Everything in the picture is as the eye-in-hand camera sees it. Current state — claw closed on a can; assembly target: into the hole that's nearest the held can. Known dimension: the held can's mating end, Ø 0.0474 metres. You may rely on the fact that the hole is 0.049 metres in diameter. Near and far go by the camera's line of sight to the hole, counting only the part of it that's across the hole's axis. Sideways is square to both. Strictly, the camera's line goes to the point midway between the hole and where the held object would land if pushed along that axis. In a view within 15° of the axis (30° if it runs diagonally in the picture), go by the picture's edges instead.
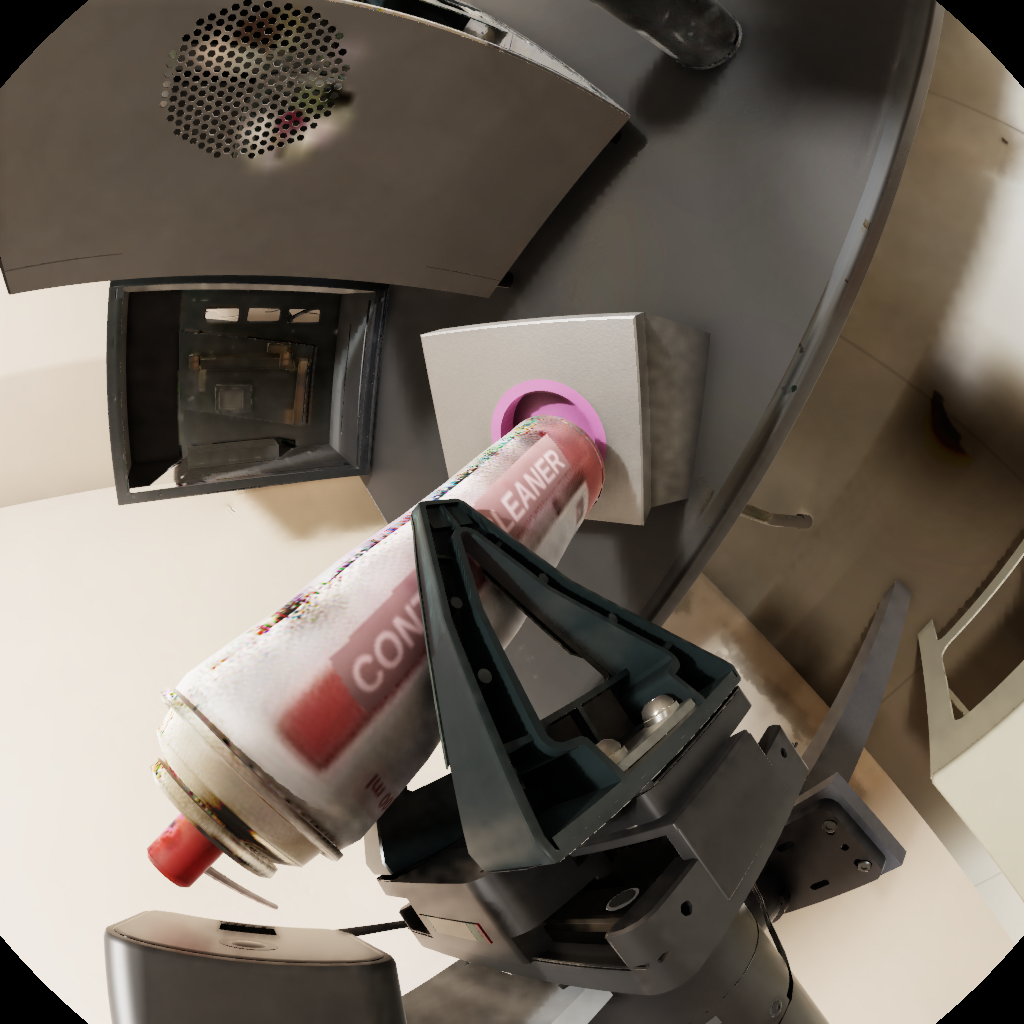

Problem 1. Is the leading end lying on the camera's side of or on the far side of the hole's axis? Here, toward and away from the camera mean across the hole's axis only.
camera's side

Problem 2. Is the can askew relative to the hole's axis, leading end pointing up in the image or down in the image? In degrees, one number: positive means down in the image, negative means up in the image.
0

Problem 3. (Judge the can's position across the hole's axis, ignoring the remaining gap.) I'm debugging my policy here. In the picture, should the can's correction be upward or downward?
Upward
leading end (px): (553,467)
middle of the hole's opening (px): (545,441)
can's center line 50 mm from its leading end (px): (498,525)
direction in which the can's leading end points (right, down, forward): [0.44, -0.47, 0.76]
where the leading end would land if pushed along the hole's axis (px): (569,450)
